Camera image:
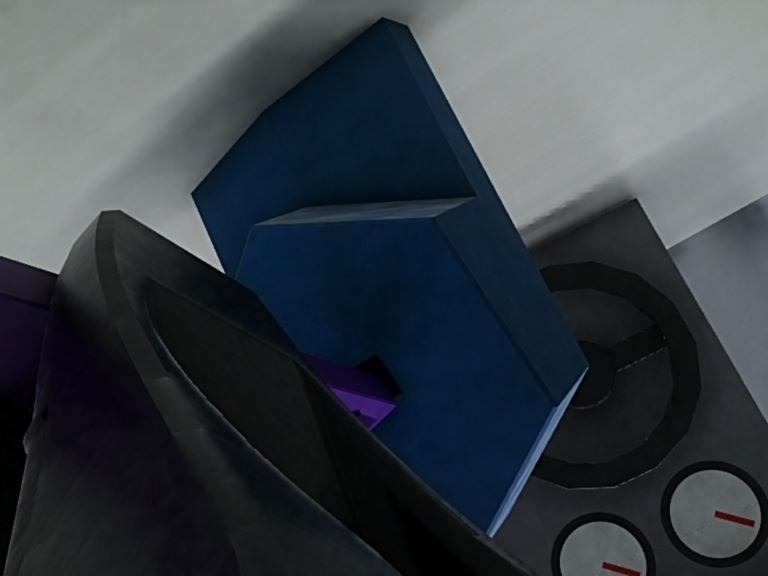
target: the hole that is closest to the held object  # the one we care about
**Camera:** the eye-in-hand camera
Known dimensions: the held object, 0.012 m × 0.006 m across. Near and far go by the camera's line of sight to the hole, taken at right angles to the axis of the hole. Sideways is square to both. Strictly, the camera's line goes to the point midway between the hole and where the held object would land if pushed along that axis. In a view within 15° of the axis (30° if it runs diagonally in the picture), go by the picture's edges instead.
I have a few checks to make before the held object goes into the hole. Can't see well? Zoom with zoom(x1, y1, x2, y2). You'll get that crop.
zoom(230, 290, 470, 530)
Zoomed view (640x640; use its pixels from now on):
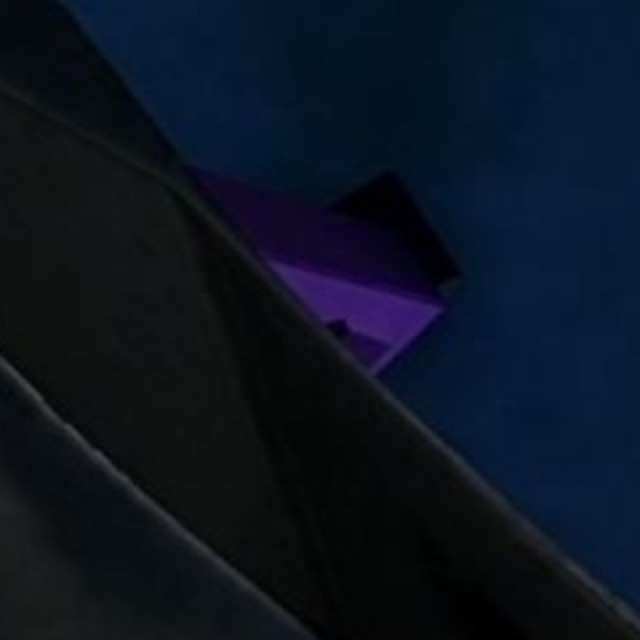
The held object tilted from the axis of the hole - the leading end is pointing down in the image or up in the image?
down
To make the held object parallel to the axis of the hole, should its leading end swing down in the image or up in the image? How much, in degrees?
up, 25°
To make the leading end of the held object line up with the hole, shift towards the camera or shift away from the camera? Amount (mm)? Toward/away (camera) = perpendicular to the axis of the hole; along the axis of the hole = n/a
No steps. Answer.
away, 0.5 mm
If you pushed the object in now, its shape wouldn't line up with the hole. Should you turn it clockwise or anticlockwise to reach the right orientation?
Turn it clockwise.
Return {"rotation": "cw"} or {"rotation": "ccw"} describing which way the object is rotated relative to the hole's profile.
{"rotation": "ccw"}
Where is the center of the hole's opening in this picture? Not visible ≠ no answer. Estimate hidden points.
[345, 280]
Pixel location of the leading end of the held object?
[349, 336]
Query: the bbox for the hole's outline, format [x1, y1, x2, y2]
[227, 167, 470, 387]
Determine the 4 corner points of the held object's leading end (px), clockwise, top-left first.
[252, 365], [394, 227], [450, 305], [303, 445]
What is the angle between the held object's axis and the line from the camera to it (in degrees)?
32°
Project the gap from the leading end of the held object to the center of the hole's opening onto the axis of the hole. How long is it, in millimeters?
3.6 mm
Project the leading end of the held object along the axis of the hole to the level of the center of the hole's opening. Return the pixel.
[378, 312]
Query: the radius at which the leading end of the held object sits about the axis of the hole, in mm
2.7 mm
